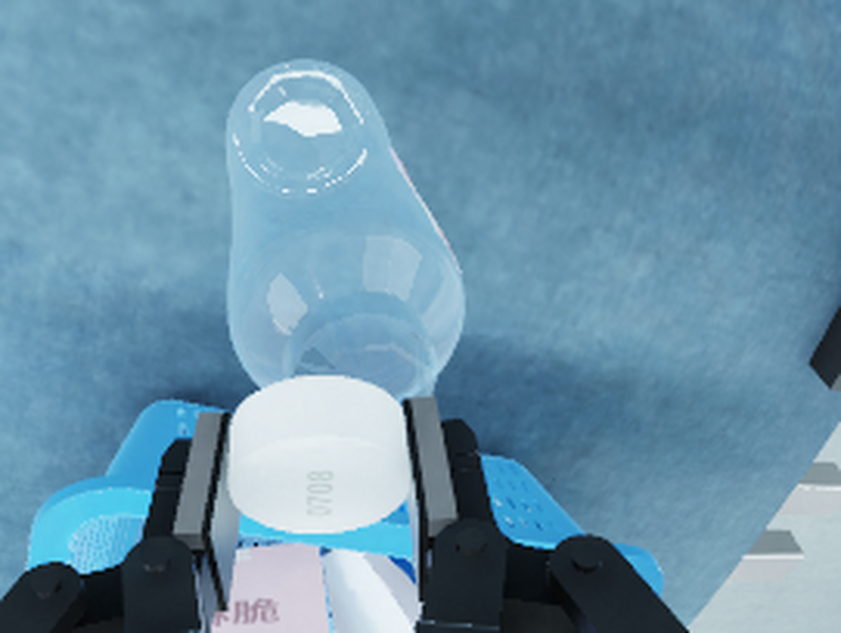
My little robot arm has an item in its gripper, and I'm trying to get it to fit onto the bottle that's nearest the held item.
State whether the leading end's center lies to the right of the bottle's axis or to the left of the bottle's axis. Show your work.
Leading end at [318, 425], bottle at [367, 400]
Gap along the axis ≈ 7.4 mm
Pushed straight on, it lands at [315, 403]
Its miss has a component of 52.6 px to the left
Scale that way ≈ 4.69 px/mm
Offset = 52.6 / 4.69 = 11.2 mm
Final answer: Left

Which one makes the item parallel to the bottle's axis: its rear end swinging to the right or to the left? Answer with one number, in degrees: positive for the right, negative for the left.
6

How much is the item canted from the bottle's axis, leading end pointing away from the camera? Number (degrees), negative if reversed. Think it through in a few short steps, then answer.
If it were straight, the item would be seen about 40° from end-on
It's seen about 55° from end-on
Its rear end leans 55 - 40 = 15° further from the camera, so its leading end points nearer to the camera
Final answer: -15
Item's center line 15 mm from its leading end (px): [319, 487]
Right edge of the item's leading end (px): [405, 416]
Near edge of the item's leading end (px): [303, 372]
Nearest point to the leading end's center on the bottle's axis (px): [372, 422]
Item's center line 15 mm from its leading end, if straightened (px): [325, 474]
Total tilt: 16 deg
